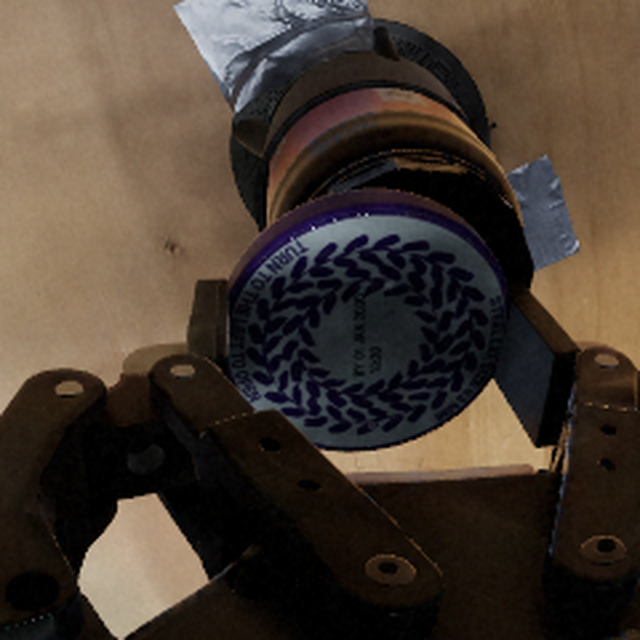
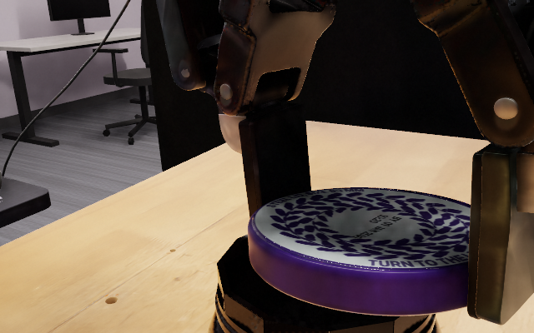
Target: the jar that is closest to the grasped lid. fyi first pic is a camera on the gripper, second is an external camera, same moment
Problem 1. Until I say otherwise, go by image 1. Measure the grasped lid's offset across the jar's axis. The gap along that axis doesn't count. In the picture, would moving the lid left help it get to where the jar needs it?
No
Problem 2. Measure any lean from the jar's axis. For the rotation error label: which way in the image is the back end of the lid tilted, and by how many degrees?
Right, 2.0°
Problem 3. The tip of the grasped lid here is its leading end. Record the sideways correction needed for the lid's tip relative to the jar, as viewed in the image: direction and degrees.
Right, 2.0°
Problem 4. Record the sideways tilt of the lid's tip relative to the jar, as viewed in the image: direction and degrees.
Left, 2.0°
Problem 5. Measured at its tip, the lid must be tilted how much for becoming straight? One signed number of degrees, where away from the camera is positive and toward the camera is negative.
+6.0°
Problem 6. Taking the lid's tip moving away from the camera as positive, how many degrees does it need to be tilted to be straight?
6.0°
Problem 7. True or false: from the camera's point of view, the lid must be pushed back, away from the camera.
False
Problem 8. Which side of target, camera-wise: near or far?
Far.
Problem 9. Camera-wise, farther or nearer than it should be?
Farther
